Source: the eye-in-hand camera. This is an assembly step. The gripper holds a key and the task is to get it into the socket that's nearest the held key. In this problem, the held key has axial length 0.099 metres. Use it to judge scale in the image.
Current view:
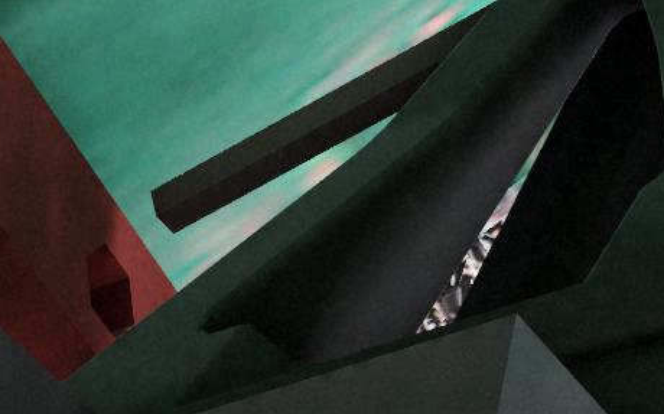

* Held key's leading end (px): (167, 209)
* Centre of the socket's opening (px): (110, 291)
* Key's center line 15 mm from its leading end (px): (295, 138)
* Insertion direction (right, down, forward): [-0.94, 0.34, 0.10]
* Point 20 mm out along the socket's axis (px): (302, 224)
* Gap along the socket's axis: 7.0 mm
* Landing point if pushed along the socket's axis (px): (102, 232)
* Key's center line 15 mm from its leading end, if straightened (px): (310, 159)
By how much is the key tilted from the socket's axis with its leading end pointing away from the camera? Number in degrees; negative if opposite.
6
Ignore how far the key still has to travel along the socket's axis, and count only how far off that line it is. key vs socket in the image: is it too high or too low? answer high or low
high
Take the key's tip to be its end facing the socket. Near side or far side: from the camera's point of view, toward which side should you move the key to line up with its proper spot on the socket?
Near side
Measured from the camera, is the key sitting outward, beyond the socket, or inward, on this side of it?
Outward
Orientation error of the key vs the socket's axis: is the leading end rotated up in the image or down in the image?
Down
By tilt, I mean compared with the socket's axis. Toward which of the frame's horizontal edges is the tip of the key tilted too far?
Toward the bottom edge
